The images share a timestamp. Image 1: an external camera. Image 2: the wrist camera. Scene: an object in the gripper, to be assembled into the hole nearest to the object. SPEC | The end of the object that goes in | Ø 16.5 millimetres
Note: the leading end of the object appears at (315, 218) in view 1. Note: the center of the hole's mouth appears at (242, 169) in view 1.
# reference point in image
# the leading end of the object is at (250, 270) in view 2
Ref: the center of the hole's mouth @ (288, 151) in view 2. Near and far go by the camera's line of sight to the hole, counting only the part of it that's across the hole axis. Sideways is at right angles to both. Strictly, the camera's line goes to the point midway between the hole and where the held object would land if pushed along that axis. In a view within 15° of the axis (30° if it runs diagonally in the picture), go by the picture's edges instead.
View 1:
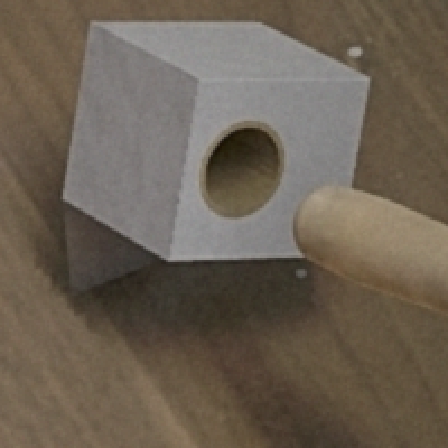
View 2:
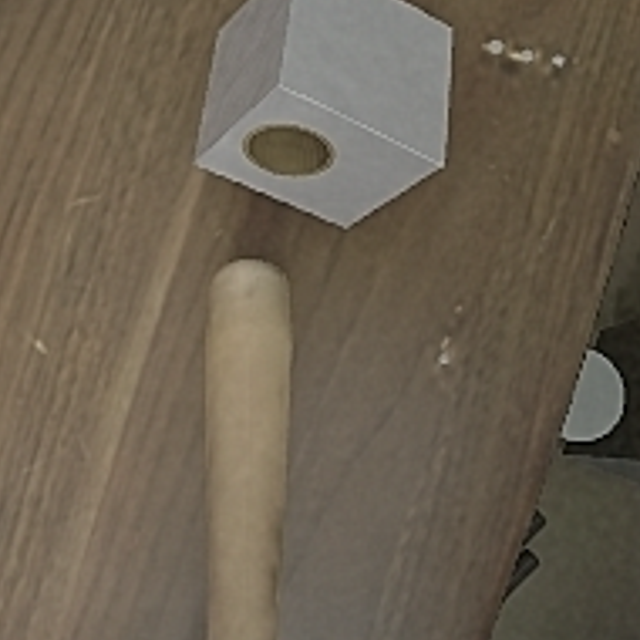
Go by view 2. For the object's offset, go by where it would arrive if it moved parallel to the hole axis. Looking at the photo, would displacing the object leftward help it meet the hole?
No
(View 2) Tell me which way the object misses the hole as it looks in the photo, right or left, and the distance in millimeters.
Left, 4 millimeters
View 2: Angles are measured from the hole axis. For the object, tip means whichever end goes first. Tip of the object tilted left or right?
Left
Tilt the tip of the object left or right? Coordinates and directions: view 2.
Right
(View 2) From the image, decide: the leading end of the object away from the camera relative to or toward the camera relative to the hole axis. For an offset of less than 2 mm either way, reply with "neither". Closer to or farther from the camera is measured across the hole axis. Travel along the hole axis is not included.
Toward
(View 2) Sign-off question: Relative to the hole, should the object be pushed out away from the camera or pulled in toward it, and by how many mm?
Out away from the camera, 3 mm
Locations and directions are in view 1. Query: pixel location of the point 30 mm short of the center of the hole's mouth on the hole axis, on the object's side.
(329, 217)
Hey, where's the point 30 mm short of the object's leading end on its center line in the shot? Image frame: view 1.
(422, 261)
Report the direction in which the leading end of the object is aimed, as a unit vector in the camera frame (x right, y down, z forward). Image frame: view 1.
[-0.62, -0.27, 0.74]
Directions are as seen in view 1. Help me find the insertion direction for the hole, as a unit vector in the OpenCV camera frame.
[-0.52, -0.32, 0.79]
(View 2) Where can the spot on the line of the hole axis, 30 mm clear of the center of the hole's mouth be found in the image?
(271, 269)
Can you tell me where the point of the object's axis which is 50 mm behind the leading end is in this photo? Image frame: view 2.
(245, 510)
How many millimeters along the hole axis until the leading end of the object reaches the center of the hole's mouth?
32 mm
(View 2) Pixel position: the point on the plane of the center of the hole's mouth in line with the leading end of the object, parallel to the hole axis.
(269, 141)
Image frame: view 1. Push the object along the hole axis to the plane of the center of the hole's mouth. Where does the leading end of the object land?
(222, 167)
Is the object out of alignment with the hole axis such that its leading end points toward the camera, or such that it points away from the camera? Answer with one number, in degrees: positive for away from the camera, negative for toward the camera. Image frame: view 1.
-5
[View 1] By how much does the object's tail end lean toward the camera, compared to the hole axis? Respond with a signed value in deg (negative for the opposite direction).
-5
